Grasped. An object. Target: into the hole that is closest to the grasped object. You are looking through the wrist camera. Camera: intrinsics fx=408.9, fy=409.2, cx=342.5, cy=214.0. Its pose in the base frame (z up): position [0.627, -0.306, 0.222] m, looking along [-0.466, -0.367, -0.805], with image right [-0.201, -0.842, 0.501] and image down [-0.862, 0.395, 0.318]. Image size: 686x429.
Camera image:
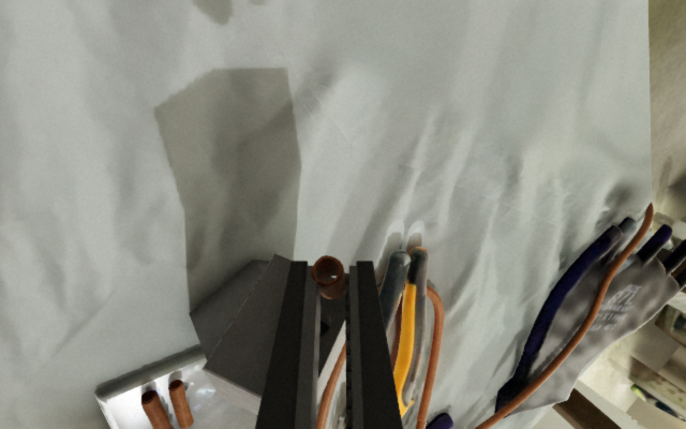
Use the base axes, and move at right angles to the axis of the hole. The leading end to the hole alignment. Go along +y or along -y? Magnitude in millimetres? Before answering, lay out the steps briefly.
Move right ≈ -5.5 mm, along [-0.27, -0.83, 0.49]
Move to the far side ≈ -2.5 mm, along [0.40, -0.56, -0.73]
y: -5.5 × -0.83 + -2.5 × -0.56 = 6.0 mm
So: +y, 6.0 mm

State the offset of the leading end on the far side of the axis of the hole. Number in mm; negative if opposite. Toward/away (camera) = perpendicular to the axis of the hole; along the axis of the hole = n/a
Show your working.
Leading end at (334, 286), hole at (314, 322)
Gap along the axis ≈ 22.6 mm
Pushed straight in, it lands at (331, 316)
Its miss has a component of 6.8 px to the far side
Scale that way ≈ 2.76 px/mm
Offset = 6.8 / 2.76 = 2.5 mm
So: +2.5

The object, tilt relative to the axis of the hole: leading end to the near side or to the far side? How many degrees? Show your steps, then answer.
Leading end at (334, 286)
10 mm back along its center line: (330, 277)
If it were straight, that would be at (335, 269)
The difference has a component of 7.3 px to the near side
At about 3.13 px/mm, that's 7.3 / 3.13 = 2.3 mm
Its rear end leans asin(2.3 / 10) = 13° that way, so its leading end points to the far side
So: far side, 13°

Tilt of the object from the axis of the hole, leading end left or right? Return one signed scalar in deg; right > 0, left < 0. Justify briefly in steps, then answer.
Leading end at (334, 286)
10 mm back along its center line: (330, 277)
If it were straight, that would be at (335, 269)
The difference has a component of 4.8 px left
At about 3.55 px/mm, that's 4.8 / 3.55 = 1.4 mm
Its rear end leans asin(1.4 / 10) = 8° that way, so its leading end points right
So: +8

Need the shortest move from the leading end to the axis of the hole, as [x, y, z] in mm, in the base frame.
[0.5, 5.9, -0.9]

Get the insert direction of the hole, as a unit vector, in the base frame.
[-0.88, 0.00, -0.48]

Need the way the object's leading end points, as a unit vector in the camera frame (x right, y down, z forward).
[0.08, 0.41, 0.91]

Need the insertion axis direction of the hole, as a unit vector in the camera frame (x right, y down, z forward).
[-0.06, 0.61, 0.79]

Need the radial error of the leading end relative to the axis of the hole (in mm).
6.0 mm
